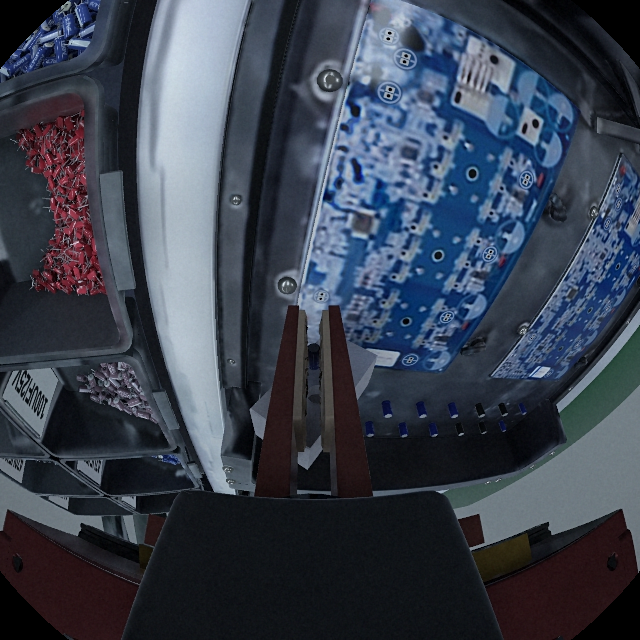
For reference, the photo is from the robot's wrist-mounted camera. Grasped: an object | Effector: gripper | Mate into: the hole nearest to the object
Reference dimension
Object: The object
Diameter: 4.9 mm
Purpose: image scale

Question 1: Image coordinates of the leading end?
(314, 365)
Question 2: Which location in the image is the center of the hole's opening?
(317, 394)
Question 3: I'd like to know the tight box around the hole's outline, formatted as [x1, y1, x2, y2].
[306, 385, 329, 403]
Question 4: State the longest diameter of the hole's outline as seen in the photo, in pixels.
22 px
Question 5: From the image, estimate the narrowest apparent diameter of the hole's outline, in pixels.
18 px
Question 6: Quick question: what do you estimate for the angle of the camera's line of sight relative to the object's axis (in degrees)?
35°
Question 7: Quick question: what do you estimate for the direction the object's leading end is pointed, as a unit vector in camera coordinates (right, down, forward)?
[0.00, 0.70, 0.71]
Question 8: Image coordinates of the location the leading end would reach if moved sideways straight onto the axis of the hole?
(319, 379)
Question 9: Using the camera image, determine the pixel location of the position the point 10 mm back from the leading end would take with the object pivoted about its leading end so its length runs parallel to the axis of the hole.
(315, 347)
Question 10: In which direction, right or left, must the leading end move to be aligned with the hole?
Right
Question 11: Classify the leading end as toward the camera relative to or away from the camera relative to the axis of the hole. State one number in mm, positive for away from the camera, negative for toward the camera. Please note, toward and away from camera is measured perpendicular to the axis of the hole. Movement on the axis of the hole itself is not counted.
6.0
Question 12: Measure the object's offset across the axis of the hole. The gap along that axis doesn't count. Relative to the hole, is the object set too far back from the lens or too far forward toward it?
Too far back from the lens, 6.0 mm.
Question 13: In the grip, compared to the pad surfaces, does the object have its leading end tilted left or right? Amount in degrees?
Right, 1°
